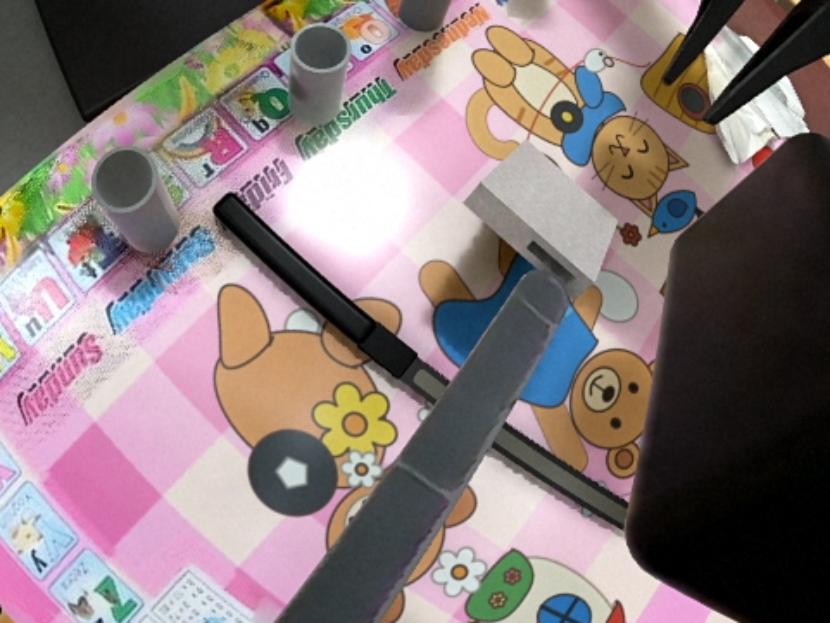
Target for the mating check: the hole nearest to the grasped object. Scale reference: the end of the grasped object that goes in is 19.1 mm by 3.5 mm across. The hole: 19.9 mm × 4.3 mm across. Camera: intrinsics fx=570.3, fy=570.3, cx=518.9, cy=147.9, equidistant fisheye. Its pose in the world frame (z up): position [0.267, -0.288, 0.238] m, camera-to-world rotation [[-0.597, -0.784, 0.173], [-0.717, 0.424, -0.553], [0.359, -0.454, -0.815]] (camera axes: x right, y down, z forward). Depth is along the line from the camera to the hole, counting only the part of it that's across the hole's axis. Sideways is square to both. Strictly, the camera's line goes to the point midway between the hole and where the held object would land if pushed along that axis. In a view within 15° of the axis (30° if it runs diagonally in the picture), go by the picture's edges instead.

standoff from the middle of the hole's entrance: 0.4 mm
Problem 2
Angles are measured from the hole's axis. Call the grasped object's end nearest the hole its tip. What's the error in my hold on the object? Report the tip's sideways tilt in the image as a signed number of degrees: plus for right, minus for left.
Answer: 2°
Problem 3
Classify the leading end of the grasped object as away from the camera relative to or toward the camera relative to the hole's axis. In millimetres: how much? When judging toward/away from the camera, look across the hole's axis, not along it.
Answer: away, 5.8 mm
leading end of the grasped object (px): [553, 280]
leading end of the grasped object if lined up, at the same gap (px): [550, 263]
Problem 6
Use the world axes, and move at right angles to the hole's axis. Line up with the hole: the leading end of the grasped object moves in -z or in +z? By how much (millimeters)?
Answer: +z, 4.0 mm
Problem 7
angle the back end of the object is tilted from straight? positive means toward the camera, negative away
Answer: -14°
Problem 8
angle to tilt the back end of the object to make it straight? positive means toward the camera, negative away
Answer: +14°
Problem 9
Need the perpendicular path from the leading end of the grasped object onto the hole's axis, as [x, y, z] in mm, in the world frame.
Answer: [5.3, -1.1, 4.0]
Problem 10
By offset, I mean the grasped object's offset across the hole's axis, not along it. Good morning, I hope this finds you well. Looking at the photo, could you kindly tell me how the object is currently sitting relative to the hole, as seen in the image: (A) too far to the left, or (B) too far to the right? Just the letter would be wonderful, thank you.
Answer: B
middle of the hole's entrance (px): [551, 262]
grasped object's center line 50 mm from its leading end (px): [487, 388]
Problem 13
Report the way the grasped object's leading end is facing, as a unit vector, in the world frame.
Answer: [0.25, -0.93, -0.27]
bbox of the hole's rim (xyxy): [525, 240, 576, 285]
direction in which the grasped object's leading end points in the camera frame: [0.42, -0.47, 0.78]
